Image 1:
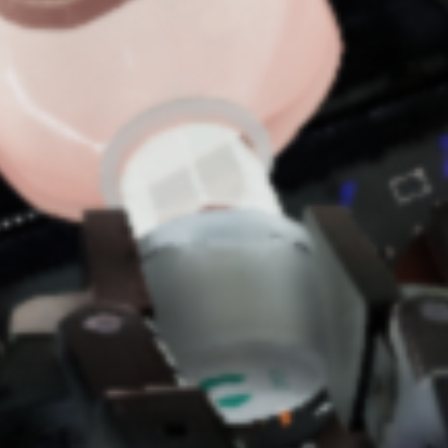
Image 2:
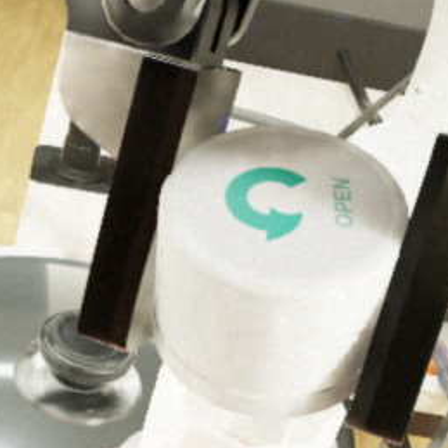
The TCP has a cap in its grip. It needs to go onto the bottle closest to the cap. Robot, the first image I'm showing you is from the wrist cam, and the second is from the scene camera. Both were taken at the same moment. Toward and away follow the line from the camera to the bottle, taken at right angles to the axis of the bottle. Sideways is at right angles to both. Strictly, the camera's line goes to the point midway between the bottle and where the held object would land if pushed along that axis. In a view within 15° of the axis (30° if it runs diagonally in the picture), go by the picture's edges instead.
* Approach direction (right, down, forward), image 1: [-0.11, -0.60, 0.79]
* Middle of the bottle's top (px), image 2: [253, 387]
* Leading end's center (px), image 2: [265, 326]
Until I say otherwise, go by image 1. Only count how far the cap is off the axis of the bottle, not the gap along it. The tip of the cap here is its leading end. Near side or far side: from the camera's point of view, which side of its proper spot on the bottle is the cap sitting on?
Near side
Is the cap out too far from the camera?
No
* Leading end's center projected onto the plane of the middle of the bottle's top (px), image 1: [209, 233]
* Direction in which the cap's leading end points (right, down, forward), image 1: [0.00, -0.78, 0.62]
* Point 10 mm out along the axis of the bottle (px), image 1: [231, 296]
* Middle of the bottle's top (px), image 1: [216, 254]
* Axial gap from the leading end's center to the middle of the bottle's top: 6.5 mm
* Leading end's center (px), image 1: [218, 260]
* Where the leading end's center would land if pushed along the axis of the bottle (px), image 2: [253, 361]
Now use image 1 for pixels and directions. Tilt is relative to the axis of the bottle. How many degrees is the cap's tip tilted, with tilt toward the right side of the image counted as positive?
10°
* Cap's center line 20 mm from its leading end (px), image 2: [281, 218]
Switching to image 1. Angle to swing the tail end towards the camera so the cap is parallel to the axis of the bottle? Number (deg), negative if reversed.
11
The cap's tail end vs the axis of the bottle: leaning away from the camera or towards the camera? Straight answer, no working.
Away
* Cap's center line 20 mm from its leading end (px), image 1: [232, 371]
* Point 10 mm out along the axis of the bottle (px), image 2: [273, 331]
